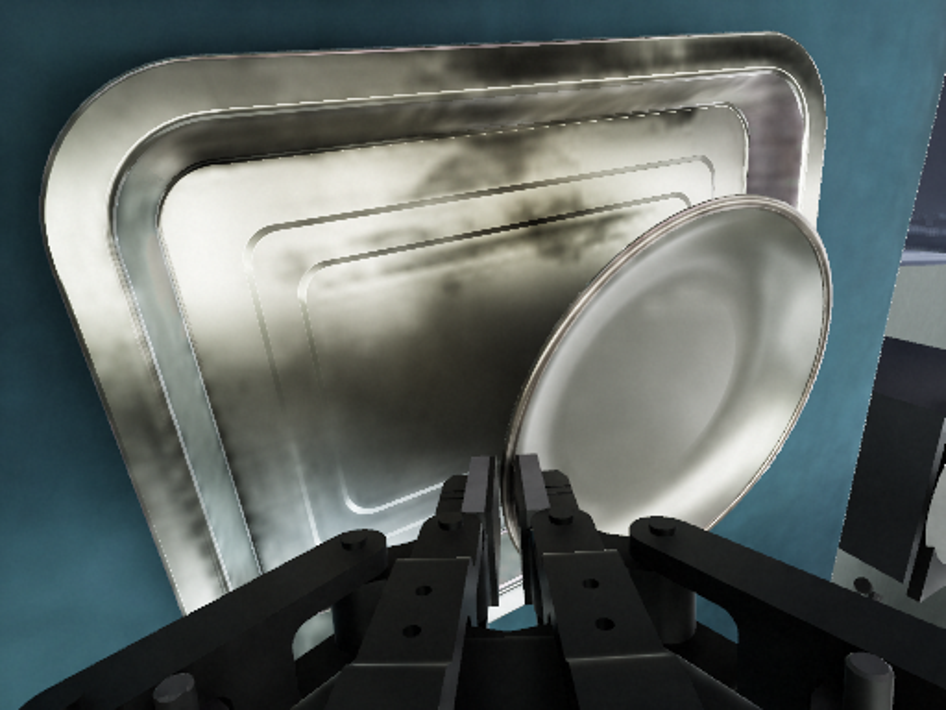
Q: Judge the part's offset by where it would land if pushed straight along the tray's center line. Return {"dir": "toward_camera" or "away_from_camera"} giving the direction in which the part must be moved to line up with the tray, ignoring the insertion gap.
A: {"dir": "toward_camera"}
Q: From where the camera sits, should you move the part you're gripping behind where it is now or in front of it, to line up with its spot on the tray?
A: In front
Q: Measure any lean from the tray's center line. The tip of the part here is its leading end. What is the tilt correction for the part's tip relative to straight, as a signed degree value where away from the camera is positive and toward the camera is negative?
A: +5°
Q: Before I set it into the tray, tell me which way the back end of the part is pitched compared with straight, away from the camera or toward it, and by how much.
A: Away from the camera by 5°
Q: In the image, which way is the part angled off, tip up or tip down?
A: Tip up
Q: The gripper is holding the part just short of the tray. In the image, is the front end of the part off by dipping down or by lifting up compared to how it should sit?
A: up
